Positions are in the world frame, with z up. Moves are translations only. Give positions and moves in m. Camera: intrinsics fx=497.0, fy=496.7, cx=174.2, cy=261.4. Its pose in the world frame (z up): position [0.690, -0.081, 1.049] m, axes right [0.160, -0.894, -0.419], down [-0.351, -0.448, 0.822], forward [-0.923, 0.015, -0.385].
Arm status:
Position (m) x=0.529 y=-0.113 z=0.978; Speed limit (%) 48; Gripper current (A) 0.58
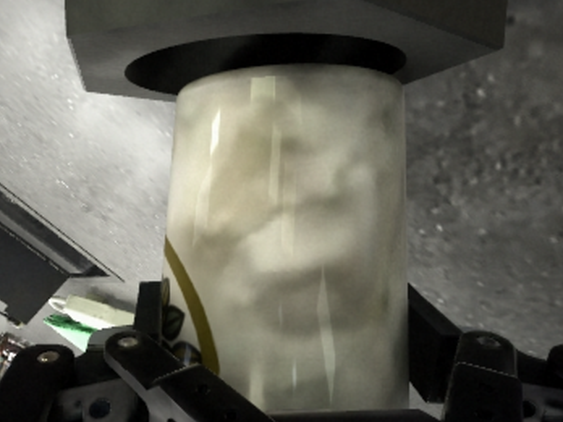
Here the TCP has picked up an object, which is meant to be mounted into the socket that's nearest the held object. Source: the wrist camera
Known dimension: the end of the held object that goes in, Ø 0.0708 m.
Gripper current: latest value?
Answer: 0.58 A
